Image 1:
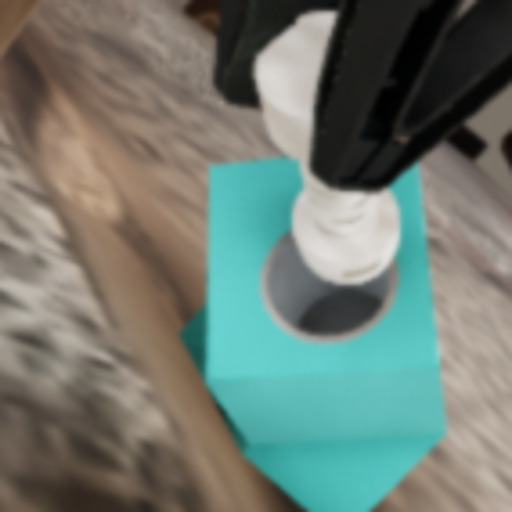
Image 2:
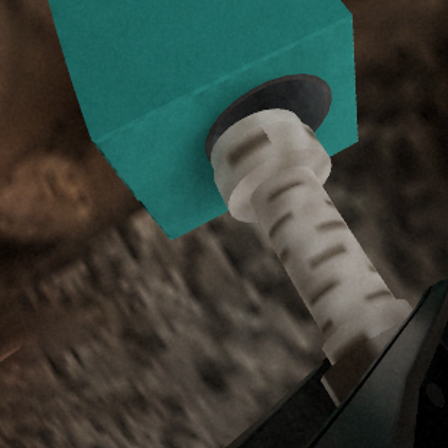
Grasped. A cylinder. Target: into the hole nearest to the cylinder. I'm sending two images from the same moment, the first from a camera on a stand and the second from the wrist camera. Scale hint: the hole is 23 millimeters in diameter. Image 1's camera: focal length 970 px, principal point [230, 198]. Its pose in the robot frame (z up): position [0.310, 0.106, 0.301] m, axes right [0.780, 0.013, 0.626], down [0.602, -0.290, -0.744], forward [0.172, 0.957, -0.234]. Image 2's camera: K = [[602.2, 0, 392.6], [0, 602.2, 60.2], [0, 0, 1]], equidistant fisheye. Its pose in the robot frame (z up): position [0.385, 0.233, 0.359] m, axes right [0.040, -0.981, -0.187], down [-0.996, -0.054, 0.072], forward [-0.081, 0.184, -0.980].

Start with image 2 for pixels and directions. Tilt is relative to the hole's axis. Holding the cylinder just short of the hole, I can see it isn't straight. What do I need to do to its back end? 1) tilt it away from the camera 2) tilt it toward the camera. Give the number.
1

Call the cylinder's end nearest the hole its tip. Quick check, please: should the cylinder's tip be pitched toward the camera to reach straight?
Yes

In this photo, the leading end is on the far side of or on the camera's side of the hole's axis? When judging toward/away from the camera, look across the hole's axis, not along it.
Camera's side

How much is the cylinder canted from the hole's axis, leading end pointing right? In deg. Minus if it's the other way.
+1.1
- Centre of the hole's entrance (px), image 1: [328, 278]
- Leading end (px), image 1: [348, 243]
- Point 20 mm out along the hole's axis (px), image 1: [312, 227]
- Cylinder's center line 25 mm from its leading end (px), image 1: [338, 169]
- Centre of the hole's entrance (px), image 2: [270, 125]
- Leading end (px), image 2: [255, 142]
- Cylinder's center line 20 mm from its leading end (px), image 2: [310, 237]
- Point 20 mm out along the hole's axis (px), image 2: [325, 213]
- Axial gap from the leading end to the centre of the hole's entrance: 4 mm
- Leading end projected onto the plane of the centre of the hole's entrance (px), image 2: [244, 123]
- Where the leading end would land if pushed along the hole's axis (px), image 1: [351, 254]

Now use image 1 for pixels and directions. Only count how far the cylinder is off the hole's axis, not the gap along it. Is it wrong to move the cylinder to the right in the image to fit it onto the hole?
Yes
